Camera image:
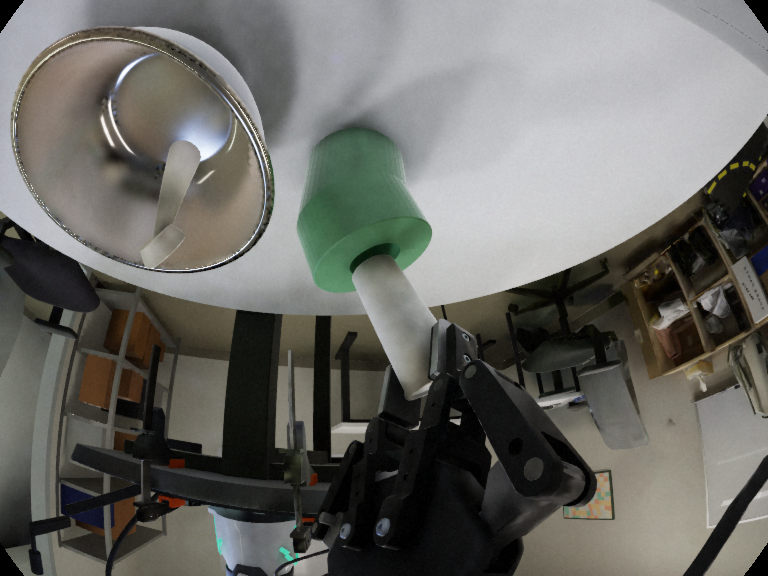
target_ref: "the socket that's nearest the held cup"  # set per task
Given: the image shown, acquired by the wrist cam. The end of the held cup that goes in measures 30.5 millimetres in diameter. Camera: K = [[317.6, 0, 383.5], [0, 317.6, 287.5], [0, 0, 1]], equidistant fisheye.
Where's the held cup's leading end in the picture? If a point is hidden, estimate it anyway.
(373, 270)
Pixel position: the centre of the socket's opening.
(375, 259)
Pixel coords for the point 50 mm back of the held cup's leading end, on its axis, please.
(412, 339)
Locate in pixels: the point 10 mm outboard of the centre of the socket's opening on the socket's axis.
(381, 273)
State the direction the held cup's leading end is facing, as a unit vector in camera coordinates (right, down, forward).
[-0.44, -0.77, 0.47]
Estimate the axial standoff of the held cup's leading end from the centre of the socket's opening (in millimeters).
6 mm
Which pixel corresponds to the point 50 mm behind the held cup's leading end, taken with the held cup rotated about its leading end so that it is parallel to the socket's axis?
(408, 344)
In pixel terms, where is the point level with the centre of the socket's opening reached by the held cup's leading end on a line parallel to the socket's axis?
(369, 262)
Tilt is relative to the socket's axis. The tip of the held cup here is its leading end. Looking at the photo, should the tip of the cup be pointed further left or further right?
It should be pointed further right.
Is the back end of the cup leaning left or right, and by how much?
Right, 4°
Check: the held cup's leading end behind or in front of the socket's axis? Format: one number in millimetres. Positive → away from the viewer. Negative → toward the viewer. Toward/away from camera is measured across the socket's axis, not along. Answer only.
-1
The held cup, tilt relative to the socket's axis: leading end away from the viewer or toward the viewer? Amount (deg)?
away, 8 degrees
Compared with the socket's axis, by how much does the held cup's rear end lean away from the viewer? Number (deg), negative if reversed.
-8
